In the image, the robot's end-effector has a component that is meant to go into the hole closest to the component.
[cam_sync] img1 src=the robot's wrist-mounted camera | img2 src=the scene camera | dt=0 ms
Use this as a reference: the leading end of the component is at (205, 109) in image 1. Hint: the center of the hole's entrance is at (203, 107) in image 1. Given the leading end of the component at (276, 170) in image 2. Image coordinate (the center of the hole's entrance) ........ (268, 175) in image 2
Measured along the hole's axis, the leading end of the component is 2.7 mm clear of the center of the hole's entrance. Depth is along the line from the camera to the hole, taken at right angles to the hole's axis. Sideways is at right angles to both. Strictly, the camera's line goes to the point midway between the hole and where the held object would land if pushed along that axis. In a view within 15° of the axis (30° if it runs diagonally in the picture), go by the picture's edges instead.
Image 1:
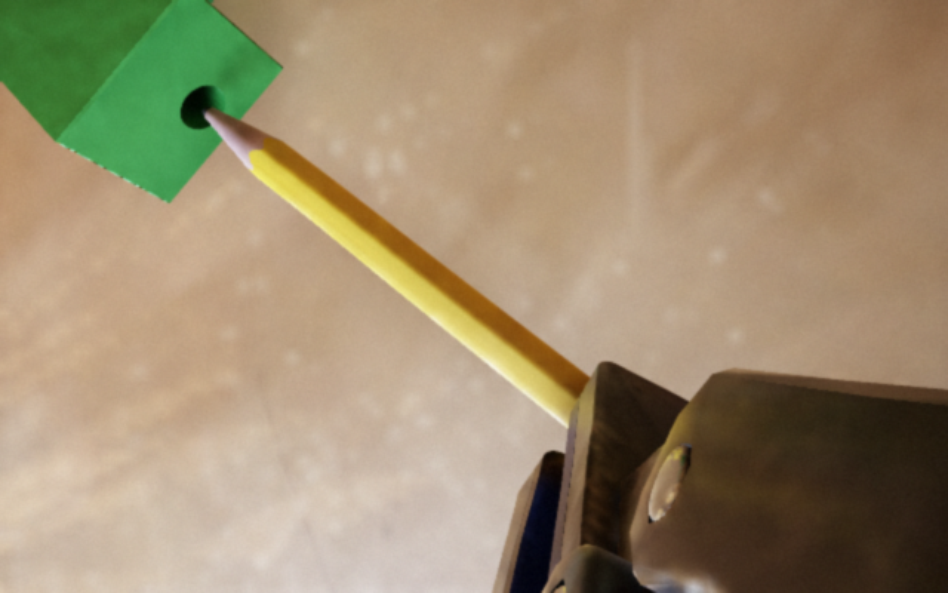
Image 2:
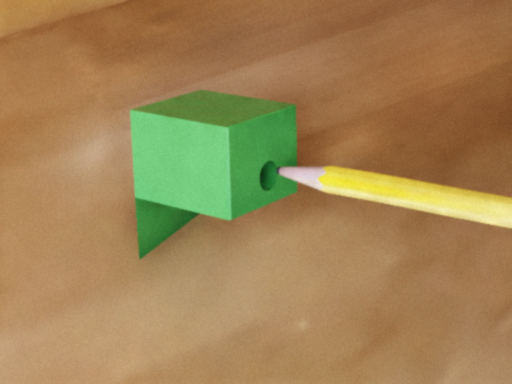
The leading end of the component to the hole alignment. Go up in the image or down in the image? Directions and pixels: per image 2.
Down

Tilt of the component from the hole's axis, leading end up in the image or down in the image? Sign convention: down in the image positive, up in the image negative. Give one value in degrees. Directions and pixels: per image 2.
+0.5

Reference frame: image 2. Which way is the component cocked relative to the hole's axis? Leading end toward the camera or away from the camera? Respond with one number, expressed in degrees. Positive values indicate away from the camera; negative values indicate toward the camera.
-4.0

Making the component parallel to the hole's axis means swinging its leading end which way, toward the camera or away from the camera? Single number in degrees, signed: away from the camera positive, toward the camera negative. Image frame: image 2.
+4.0
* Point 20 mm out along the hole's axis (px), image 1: (272, 173)
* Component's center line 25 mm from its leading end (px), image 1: (303, 186)
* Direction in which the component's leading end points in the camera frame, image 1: [-0.71, -0.55, 0.44]
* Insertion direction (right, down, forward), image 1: [-0.66, -0.60, 0.45]
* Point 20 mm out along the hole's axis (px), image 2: (326, 187)
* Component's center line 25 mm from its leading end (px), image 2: (354, 185)
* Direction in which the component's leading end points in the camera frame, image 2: [-0.83, -0.17, 0.54]
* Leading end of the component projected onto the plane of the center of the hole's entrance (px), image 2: (269, 168)
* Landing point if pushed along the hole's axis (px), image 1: (196, 100)

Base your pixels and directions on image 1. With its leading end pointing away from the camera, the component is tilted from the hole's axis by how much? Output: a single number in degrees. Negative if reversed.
-0.5
